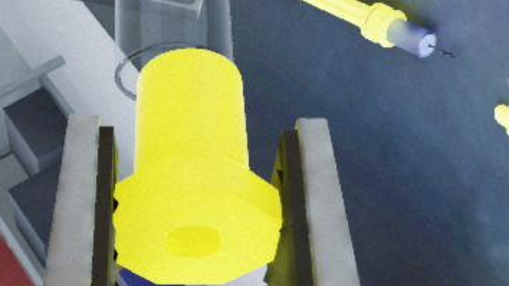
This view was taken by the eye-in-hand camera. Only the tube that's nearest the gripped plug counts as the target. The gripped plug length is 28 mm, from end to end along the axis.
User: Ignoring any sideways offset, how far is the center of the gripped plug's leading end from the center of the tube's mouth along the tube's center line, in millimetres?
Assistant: 2.7 mm
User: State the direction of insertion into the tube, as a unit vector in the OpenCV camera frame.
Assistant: [-0.04, -0.85, 0.53]
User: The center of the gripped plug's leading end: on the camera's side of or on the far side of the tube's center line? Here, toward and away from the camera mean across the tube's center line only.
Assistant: Camera's side
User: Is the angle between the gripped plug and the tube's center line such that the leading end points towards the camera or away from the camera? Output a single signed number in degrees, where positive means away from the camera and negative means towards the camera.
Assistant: +10
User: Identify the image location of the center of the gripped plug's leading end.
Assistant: (189, 82)
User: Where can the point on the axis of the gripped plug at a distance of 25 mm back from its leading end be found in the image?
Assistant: (192, 220)
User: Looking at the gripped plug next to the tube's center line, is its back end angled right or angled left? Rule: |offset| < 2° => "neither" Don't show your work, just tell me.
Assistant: neither
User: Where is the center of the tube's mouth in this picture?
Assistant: (174, 78)
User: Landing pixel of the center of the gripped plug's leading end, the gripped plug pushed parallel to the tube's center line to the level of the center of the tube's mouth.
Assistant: (188, 67)
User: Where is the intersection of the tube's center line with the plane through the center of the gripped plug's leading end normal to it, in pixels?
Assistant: (175, 93)
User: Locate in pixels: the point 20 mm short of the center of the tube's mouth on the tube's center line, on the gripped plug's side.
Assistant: (178, 194)
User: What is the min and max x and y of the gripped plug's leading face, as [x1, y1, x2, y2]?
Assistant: [137, 46, 241, 115]
